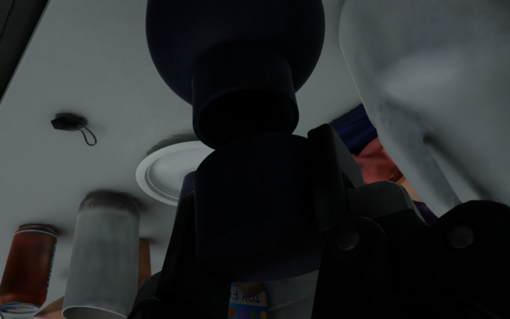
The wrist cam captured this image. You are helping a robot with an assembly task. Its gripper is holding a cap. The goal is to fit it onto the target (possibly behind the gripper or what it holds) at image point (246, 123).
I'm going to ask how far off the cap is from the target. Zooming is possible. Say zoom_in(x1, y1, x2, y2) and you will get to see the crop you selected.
zoom_in(120, 9, 430, 319)
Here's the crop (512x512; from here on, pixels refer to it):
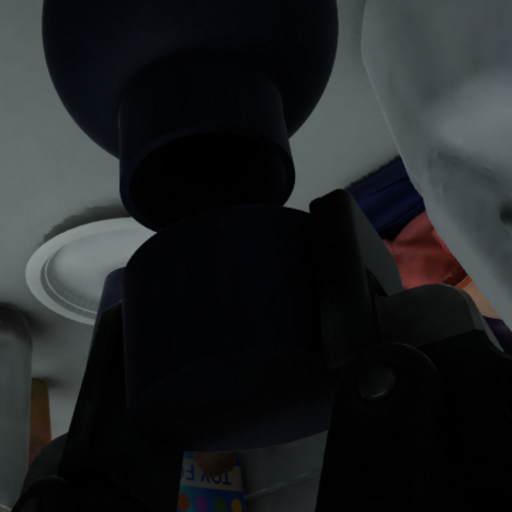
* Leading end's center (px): [234, 275]
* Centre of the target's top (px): [208, 189]
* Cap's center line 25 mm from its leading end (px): [257, 402]
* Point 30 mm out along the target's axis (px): [222, 317]
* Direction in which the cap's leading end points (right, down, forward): [-0.13, -0.80, 0.58]
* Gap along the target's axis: 21.9 mm
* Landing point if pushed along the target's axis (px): [223, 185]

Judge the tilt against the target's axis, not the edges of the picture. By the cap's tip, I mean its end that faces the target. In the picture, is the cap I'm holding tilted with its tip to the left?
Yes

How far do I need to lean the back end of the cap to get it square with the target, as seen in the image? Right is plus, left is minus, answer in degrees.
-2°

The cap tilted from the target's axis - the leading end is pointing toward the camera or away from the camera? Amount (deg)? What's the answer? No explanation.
Away, 2°

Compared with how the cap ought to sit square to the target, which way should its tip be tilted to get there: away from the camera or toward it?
Toward it

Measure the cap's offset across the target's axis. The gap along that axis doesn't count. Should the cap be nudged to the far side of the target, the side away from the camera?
Yes

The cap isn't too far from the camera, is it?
No, it isn't.
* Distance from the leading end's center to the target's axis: 3.2 mm
